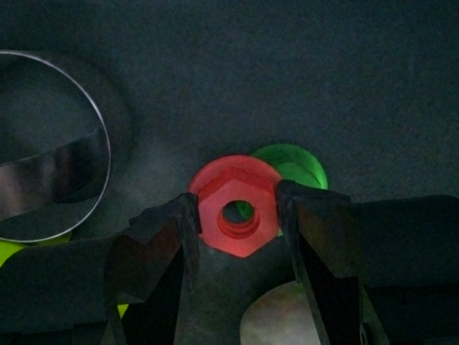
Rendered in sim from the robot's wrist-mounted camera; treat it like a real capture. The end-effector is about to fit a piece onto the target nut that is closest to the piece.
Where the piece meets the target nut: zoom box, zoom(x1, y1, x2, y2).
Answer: zoom(110, 40, 370, 300)
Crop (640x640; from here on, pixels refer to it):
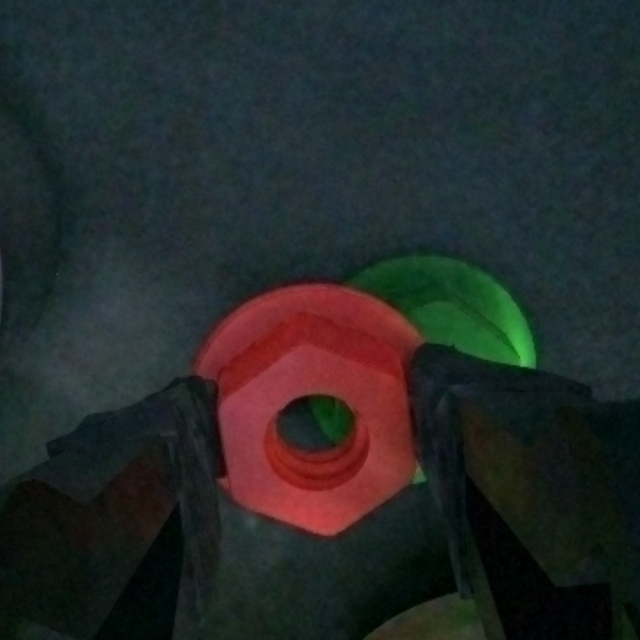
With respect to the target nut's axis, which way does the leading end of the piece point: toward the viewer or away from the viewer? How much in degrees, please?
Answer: Toward, 4°
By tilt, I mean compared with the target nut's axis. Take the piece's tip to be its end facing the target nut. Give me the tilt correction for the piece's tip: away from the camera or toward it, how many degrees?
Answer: Away from the camera, 4°
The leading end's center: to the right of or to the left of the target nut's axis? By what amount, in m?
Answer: Left, 0.0157 m
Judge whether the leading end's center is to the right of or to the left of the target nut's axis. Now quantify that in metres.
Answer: Left, 0.0157 m
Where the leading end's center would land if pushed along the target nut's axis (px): (314, 399)
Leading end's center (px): (314, 402)
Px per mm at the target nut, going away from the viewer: 6.9
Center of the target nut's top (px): (429, 393)
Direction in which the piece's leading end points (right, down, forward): [-0.01, -0.32, 0.95]
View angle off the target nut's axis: 19°
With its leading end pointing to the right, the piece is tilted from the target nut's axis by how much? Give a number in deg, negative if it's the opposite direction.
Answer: 0
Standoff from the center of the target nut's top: 0.0015 m
